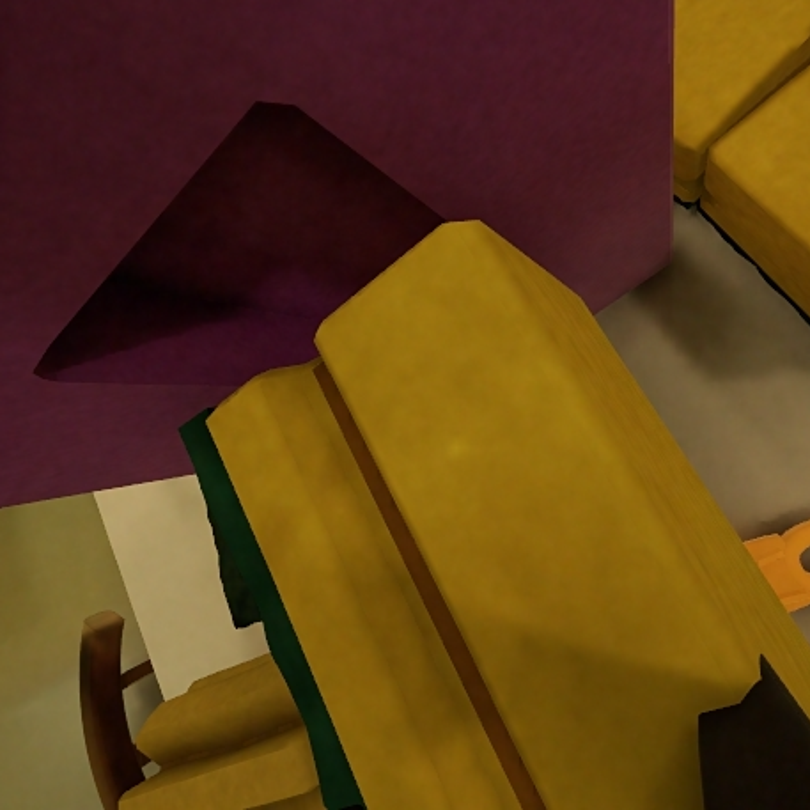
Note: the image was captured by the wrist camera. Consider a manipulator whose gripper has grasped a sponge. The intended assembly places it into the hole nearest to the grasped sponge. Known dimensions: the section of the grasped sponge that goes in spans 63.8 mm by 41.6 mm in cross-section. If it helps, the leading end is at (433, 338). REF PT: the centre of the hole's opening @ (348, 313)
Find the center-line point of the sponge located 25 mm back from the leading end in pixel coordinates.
(512, 481)

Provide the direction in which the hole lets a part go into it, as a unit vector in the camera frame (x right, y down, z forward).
[-0.48, -0.82, 0.30]

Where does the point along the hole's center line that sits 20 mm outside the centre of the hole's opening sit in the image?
(406, 424)

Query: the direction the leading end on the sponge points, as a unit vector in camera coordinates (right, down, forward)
[-0.48, -0.85, 0.22]

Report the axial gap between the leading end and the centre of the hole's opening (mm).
9.1

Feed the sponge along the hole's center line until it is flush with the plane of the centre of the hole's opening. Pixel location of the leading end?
(407, 293)

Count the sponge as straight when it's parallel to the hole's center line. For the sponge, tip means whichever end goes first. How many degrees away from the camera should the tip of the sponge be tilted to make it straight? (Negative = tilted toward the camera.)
5°

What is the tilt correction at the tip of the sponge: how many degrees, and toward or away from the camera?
5° away from the camera

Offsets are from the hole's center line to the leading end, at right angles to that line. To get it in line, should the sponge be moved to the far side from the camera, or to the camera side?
To the camera side, 3.5 mm.

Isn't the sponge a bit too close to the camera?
No

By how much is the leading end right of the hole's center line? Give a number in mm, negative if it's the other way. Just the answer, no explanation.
+9.7

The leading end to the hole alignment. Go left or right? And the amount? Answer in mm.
9.7 mm left
